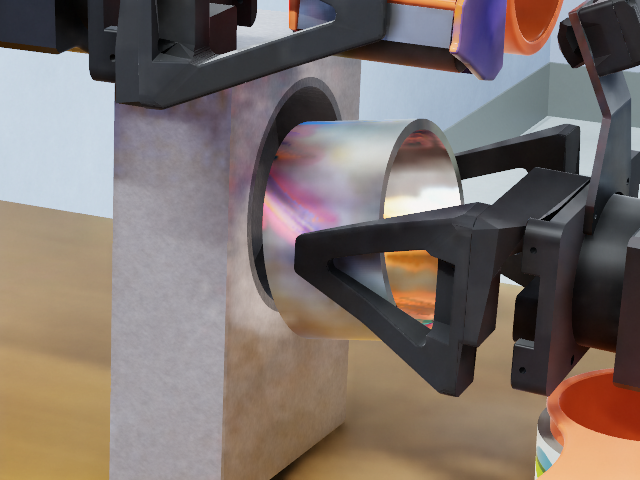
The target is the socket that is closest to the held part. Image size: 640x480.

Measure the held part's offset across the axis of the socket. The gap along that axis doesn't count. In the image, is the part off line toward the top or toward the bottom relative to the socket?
Toward the bottom

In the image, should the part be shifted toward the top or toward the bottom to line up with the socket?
Toward the top

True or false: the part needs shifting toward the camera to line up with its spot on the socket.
True

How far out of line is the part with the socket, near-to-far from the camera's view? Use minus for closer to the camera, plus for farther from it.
+1.5 mm

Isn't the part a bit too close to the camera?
No

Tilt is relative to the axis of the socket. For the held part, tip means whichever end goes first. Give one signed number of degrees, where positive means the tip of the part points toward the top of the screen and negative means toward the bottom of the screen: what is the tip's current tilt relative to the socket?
-8.0

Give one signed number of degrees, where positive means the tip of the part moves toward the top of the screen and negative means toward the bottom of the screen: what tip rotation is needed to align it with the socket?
8.0

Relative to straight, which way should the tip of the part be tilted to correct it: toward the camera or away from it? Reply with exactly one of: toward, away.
toward
